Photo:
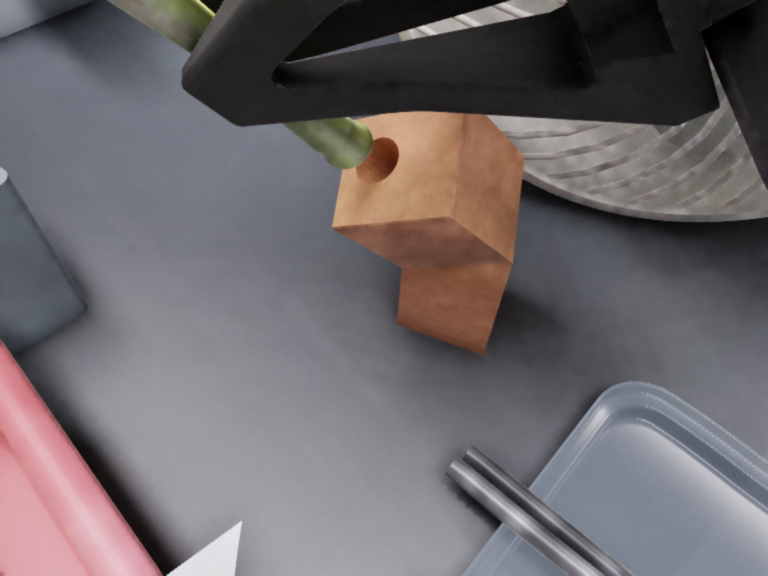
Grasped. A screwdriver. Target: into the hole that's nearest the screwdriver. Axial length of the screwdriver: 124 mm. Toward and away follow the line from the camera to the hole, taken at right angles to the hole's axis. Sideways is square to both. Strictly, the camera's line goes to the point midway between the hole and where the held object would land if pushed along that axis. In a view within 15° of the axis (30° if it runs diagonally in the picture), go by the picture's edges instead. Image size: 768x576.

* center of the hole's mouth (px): (377, 161)
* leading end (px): (354, 149)
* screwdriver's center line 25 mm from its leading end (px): (276, 89)
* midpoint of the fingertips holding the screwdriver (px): (206, 76)
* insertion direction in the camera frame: [0.57, 0.28, 0.77]
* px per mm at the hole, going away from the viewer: 3.1
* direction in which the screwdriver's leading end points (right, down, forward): [0.54, 0.28, 0.80]
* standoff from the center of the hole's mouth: 11.5 mm
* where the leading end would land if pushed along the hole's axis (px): (385, 172)
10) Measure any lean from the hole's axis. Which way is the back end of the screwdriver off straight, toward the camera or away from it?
Toward the camera, by 2°.
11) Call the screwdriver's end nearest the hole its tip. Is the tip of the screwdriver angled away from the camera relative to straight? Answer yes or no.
yes
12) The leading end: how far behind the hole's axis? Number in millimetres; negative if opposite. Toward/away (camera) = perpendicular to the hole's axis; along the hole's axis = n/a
-4.2
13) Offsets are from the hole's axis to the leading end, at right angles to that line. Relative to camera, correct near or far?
Far
